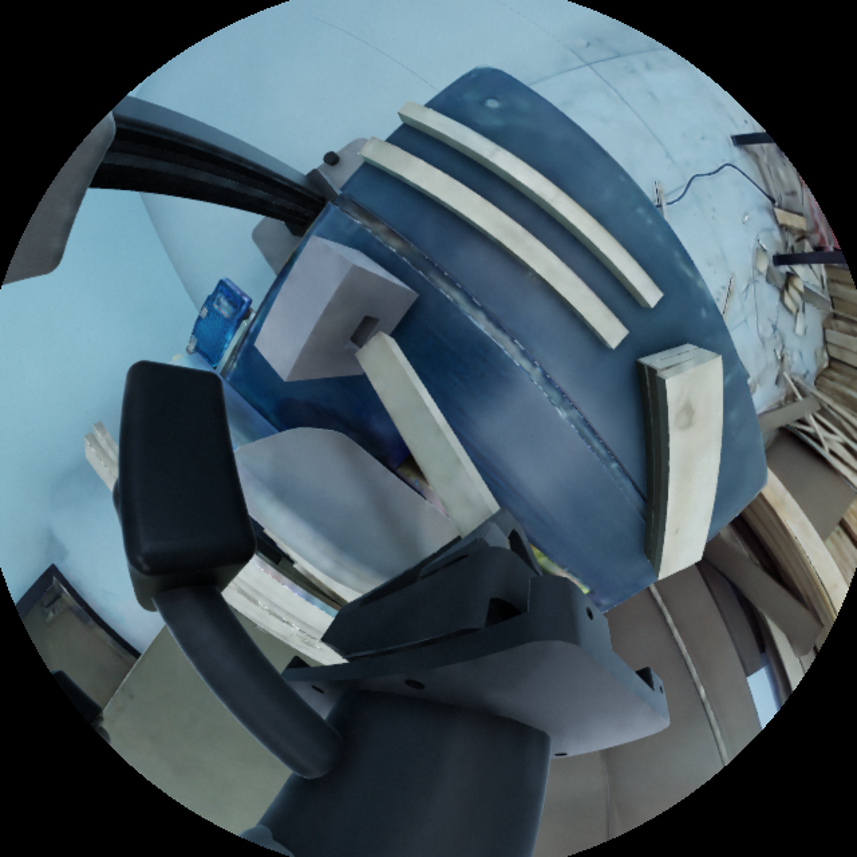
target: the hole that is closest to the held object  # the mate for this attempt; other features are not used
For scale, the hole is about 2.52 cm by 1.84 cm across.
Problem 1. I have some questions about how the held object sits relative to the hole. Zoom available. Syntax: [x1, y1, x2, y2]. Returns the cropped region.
[300, 260, 520, 480]
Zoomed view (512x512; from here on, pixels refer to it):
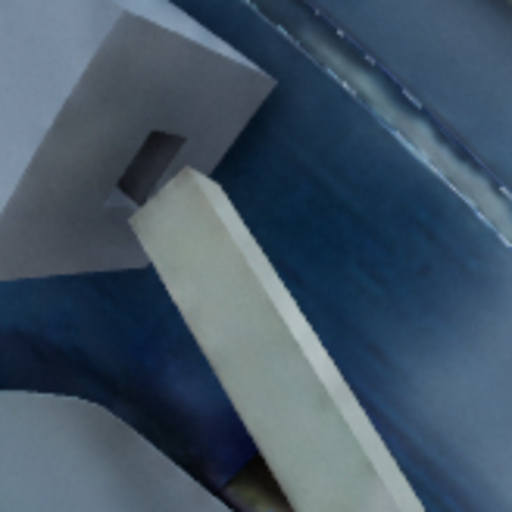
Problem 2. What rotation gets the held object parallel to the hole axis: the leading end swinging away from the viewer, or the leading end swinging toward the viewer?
Toward
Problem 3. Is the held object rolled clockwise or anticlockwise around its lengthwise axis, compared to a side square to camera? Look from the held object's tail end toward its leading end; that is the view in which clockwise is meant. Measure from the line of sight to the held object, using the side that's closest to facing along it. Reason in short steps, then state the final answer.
Across its leading end, its midline runs from (145, 228) to (202, 173)
Square to the camera, that would run from (138, 222) to (208, 180)
So it's rolled about 21° anticlockwise
=> Anticlockwise
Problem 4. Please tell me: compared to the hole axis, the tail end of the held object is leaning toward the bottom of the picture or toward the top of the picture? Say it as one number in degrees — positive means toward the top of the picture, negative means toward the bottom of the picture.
-13
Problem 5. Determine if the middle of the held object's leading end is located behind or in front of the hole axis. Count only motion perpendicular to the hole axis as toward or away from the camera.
In front
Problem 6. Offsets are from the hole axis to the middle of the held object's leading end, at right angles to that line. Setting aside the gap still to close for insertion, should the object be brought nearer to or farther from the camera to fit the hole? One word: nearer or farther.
farther
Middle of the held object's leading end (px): (173, 201)
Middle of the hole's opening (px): (145, 170)
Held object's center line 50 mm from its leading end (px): (262, 349)
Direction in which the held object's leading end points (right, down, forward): [-0.49, -0.80, 0.35]
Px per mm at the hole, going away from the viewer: 1.7
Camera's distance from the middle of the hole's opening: 20.3 cm
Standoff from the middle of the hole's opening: 15.2 mm
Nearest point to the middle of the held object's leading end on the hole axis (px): (182, 203)
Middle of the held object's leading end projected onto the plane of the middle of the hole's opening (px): (136, 167)
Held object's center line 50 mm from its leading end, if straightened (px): (312, 327)
